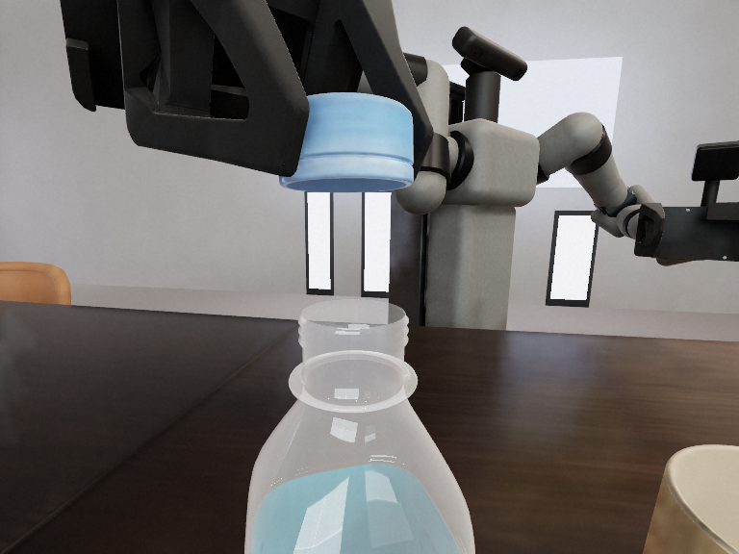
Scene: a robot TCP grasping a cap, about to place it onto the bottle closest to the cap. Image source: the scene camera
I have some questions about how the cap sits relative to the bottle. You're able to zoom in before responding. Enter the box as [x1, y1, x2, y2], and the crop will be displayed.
[140, 40, 490, 390]
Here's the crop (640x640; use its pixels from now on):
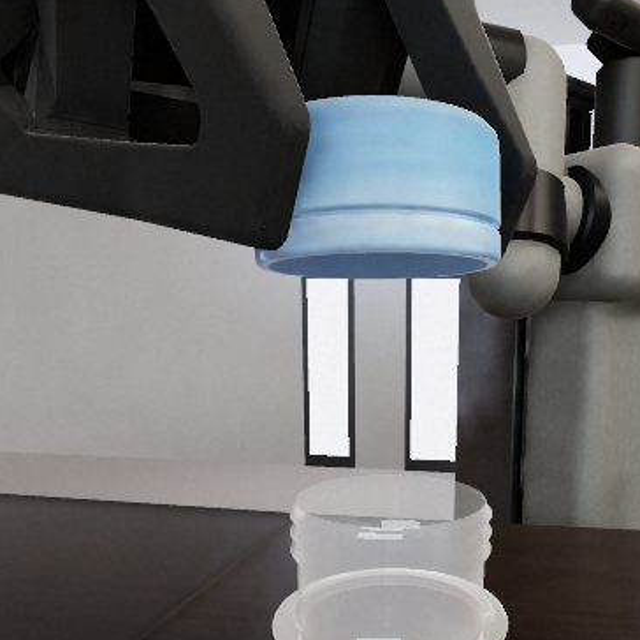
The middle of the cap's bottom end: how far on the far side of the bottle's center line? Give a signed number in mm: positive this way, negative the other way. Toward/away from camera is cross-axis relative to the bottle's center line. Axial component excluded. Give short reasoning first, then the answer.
Lower end at (379, 267), bottle at (391, 501)
Gap along the axis ≈ 30.5 mm
Pushed straight on, it lands at (379, 499)
Its miss has a component of 2.3 px away from the camera
Scale that way ≈ 2.07 px/mm
Offset = 2.3 / 2.07 = 1.1 mm
Answer: +1.1
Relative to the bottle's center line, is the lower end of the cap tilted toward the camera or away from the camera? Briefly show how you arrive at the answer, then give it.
If it were straight, the cap would be seen about 94° from end-on
It's seen about 97° from end-on
Its top leans 97 - 94 = 3° away from the camera, so its lower end points toward the camera
Answer: toward
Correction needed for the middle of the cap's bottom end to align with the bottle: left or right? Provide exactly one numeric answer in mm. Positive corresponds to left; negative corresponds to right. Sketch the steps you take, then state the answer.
Lower end at (379, 267), bottle at (391, 501)
Gap along the axis ≈ 30.5 mm
Pushed straight on, it lands at (379, 499)
Its miss has a component of 12.4 px left
Scale that way ≈ 7.41 px/mm
Offset = 12.4 / 7.41 = 1.7 mm
Answer: -1.7
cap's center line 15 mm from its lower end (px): (376, 143)
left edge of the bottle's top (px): (289, 502)
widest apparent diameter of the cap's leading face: 244 px
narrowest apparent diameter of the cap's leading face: 30 px
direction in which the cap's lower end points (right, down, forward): [0.02, 0.99, 0.14]
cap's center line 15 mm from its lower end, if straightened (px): (379, 142)
